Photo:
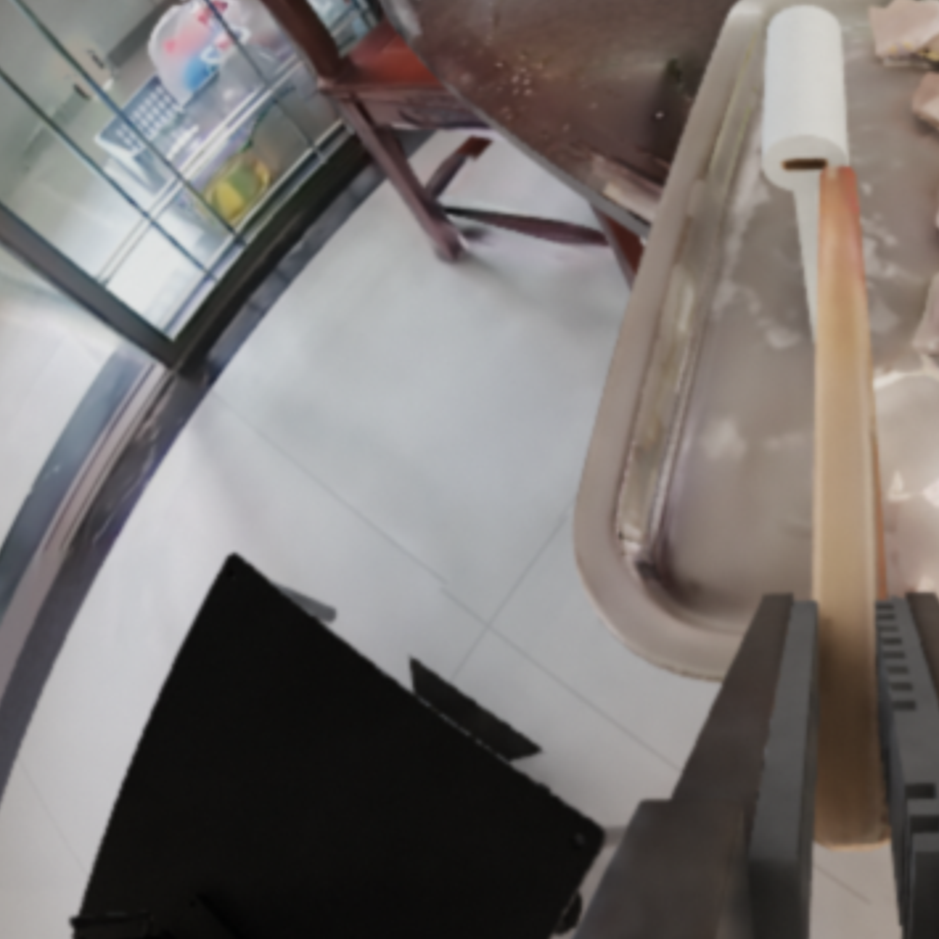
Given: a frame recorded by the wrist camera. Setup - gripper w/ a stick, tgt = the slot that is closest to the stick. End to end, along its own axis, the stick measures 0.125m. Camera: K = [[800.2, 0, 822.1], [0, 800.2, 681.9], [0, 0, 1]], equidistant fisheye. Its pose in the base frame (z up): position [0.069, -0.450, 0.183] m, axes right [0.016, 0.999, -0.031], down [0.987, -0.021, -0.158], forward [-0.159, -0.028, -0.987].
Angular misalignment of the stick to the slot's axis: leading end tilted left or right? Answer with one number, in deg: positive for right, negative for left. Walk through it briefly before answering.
Leading end at [837, 169]
50 mm back along its center line: [843, 337]
If it were straight, that would be at [845, 382]
The difference has a component of 2.7 px left
At about 6.41 px/mm, that's 2.7 / 6.41 = 0.4 mm
Its tail end leans asin(0.4 / 50) = 0° that way
So: 0
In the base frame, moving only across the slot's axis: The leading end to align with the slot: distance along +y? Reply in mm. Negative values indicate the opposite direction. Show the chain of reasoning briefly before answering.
Move right ≈ -6.3 mm, along [0.00, 1.00, -0.02]
Move to the far side ≈ 0.1 mm, along [0.00, -0.02, -1.00]
y: -6.3 × 1.0 + 0.1 × -0.02 = -6.3 mm
So: -6.3
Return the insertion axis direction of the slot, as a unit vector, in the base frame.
[-1.00, 0.00, 0.00]
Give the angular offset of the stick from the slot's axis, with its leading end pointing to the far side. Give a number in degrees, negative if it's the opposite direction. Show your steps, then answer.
If it were straight, the stick would be seen about 44° from end-on
It's seen about 31° from end-on
Its tail end leans 44 - 31 = 13° to the near side, so its leading end points to the far side
So: 13
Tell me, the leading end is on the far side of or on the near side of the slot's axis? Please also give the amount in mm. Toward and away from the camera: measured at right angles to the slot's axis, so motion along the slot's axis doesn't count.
near side, 0.1 mm
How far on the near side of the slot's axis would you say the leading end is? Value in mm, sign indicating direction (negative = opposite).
0.1
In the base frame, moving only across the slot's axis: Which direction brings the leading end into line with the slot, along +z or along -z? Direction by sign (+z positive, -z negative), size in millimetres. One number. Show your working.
Move right ≈ -6.3 mm, along [0.00, 1.00, -0.02]
Move to the far side ≈ 0.1 mm, along [0.00, -0.02, -1.00]
z: -6.3 × -0.02 + 0.1 × -1.0 = 0.0 mm
So: 0.0
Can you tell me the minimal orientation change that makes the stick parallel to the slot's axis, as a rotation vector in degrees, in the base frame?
[0, 13, 0]
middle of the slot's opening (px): [804, 164]
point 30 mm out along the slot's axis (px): [805, 279]
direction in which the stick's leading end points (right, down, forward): [0.00, -0.93, 0.38]
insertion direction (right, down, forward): [-0.02, -0.99, 0.16]
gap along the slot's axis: 1.8 mm
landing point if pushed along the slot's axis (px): [837, 163]
